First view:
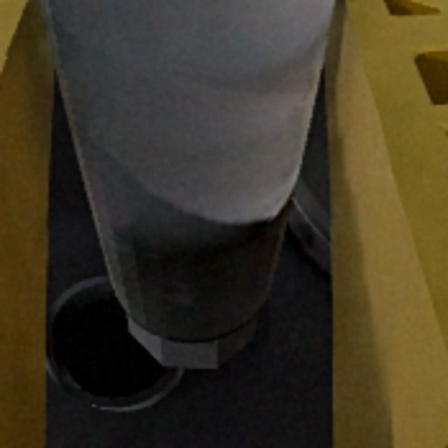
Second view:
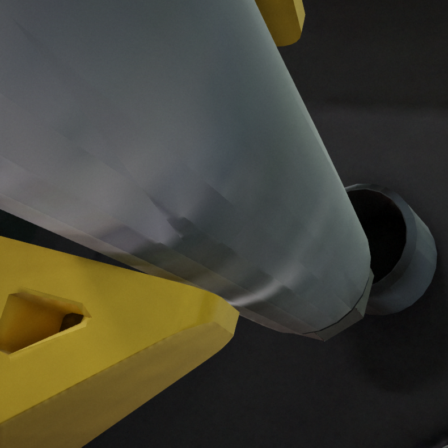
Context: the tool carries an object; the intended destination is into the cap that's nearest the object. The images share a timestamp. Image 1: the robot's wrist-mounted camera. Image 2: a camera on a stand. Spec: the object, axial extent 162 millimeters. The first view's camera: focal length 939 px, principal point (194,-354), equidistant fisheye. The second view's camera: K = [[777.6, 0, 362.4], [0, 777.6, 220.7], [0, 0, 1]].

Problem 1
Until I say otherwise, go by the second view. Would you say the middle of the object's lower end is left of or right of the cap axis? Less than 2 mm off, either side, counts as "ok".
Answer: ok

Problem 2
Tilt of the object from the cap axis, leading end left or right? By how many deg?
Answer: Left, 13 deg

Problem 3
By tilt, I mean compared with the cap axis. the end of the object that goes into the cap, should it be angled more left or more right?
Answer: right

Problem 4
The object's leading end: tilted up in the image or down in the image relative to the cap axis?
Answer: Up

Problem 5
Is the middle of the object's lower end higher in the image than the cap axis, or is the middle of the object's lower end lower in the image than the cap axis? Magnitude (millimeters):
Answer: Lower, 14.8 mm

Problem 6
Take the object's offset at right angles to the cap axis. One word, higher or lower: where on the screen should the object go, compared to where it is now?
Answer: higher
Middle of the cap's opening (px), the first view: (111,340)
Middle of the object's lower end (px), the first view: (193,314)
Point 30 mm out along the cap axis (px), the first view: (93,319)
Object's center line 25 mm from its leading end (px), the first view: (191,251)
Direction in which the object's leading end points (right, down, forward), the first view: [0.01, 0.89, 0.46]
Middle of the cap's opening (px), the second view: (356,238)
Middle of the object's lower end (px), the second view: (318,284)
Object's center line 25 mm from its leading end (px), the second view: (291,253)
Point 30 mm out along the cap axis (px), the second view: (298,189)
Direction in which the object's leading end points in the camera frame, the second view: [0.11, 0.27, 0.96]
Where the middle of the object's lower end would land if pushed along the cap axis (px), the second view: (354,306)
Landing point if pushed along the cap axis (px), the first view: (194,327)

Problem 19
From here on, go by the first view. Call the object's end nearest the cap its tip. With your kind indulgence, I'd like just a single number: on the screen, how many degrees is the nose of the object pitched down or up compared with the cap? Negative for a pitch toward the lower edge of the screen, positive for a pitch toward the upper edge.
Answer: -14°

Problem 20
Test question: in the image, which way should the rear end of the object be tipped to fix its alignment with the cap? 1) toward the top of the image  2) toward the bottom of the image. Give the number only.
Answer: 2
